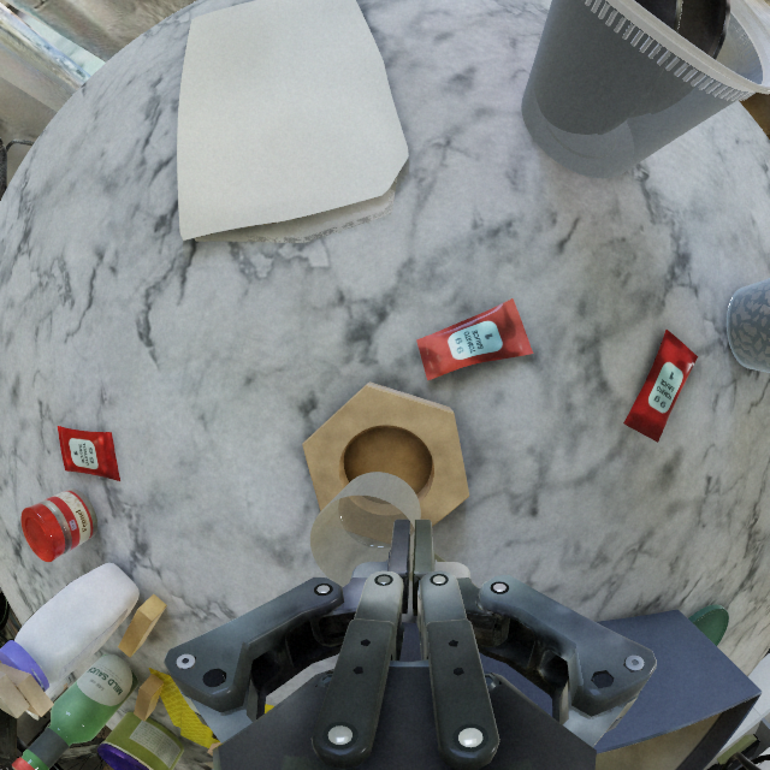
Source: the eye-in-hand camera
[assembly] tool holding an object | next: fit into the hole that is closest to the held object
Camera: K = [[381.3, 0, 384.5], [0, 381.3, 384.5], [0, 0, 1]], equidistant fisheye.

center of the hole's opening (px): (386,471)
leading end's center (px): (379,510)
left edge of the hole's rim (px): (339,463)
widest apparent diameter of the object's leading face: 81 px
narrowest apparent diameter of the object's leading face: 74 px
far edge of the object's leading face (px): (372,546)
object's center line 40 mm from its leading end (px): (366,539)
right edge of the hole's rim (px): (433,479)
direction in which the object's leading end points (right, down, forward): [0.13, 0.00, 0.99]
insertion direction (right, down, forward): [0.05, -0.07, 1.00]
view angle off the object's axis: 21°
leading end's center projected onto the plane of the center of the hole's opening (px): (379,508)
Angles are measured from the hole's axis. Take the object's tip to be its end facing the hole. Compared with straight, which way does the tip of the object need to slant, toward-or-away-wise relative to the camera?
Toward the camera
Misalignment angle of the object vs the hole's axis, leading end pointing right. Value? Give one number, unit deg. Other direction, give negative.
5
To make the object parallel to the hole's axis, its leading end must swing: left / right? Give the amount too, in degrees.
left, 5°
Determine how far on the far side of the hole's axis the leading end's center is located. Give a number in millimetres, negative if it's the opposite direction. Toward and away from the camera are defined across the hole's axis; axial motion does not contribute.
21
